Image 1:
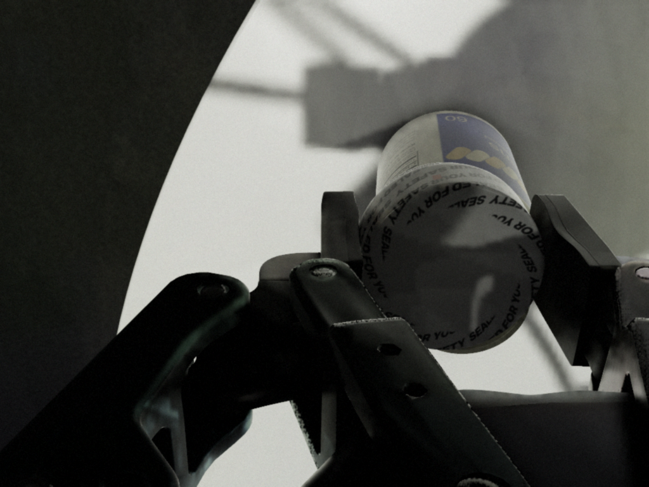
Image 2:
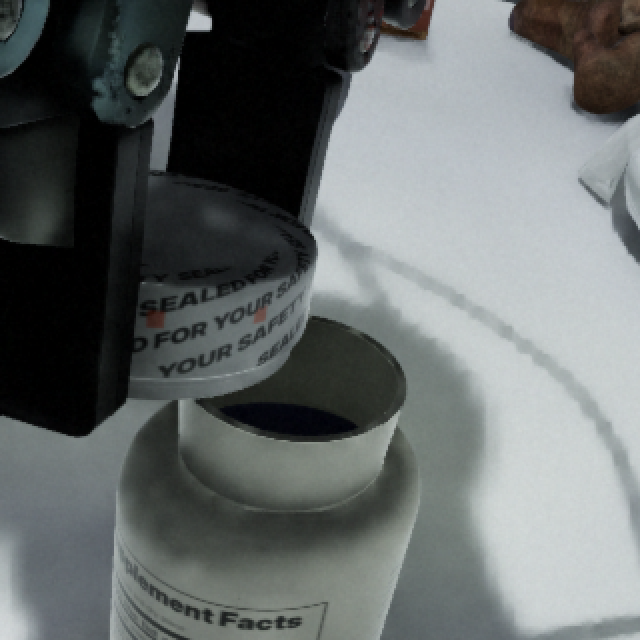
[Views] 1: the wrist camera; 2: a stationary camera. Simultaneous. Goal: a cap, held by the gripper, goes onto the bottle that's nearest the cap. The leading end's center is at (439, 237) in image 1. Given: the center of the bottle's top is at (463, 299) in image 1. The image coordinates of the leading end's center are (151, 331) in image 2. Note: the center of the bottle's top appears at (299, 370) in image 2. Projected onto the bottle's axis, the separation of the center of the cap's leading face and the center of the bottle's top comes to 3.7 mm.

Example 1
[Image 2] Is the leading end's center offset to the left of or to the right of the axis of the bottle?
Left
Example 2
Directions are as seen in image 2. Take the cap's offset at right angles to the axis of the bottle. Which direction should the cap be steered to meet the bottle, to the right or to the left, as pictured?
It should be steered to the right.
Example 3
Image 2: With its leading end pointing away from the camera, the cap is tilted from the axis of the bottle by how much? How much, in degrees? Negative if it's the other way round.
-6
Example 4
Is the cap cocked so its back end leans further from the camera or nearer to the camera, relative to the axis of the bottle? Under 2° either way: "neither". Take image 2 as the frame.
Further
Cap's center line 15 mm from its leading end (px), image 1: (450, 266)
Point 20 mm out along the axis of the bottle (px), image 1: (470, 346)
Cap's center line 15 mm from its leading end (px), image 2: (160, 234)
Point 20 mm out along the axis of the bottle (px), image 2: (320, 259)
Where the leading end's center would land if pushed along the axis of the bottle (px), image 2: (150, 351)
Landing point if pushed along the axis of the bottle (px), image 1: (438, 230)
